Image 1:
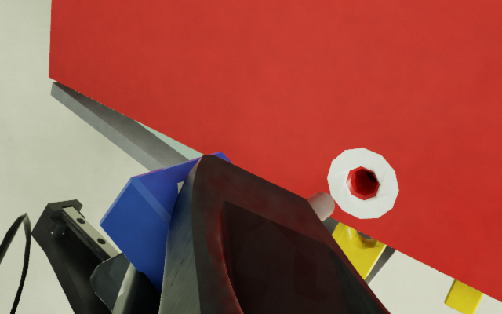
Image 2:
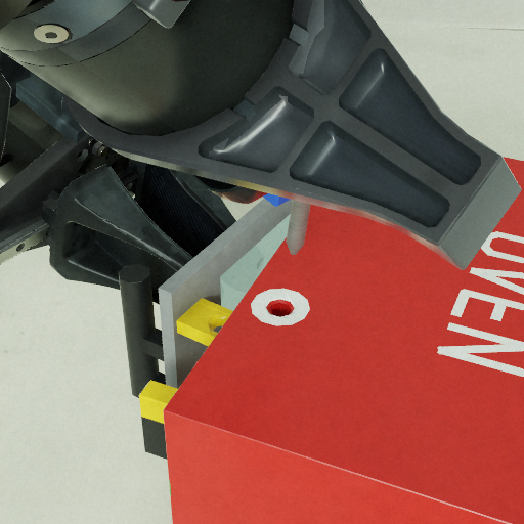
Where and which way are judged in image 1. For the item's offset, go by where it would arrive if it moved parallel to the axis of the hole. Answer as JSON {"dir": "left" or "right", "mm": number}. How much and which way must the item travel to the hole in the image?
{"dir": "left", "mm": 1.4}
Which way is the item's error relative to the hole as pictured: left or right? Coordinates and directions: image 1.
Right
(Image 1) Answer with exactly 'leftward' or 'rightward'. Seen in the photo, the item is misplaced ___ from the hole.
rightward
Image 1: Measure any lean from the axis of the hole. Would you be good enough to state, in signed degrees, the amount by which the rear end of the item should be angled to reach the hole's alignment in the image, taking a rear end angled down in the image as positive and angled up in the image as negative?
+6°
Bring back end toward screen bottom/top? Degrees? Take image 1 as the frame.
Toward screen bottom, 6°
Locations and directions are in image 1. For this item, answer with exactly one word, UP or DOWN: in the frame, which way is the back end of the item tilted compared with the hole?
UP
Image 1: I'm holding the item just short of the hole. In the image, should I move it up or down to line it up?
down
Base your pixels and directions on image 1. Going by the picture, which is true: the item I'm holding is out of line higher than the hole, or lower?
higher
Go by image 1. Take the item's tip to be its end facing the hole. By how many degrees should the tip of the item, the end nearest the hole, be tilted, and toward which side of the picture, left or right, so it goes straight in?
6° to the right
